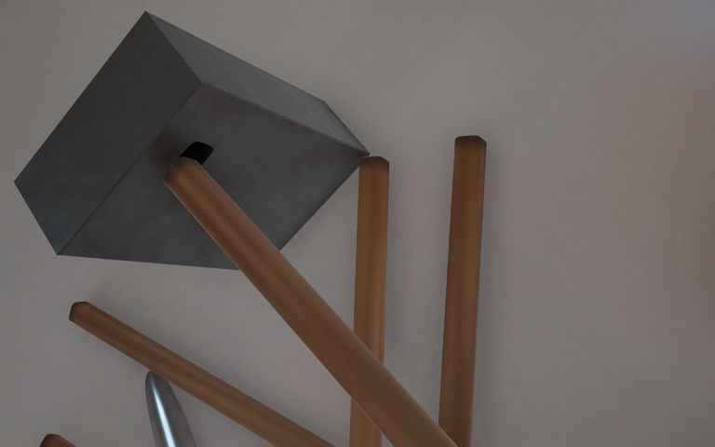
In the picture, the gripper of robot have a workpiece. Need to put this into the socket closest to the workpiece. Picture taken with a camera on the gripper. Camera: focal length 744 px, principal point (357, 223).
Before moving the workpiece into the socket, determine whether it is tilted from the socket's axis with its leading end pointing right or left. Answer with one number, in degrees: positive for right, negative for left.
-5
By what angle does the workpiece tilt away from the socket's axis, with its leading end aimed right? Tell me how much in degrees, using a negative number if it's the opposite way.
-5
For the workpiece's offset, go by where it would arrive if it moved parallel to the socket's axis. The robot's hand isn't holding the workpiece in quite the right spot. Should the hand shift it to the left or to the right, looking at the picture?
It should shift it to the right.
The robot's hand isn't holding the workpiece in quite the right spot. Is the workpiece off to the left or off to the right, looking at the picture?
It's off to the left.
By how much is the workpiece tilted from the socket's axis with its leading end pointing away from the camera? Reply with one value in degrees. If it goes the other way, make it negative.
0
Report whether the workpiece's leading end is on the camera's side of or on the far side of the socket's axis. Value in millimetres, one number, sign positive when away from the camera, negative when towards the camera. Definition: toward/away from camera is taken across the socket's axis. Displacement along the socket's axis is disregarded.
-2.7
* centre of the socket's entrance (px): (194, 156)
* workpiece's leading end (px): (178, 169)
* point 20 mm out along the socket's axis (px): (240, 219)
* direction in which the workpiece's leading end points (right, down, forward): [-0.65, -0.66, 0.38]
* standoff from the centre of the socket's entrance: 2.2 mm
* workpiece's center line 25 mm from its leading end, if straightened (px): (237, 251)
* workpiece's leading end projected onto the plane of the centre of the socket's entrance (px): (173, 162)
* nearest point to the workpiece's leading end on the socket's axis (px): (199, 163)
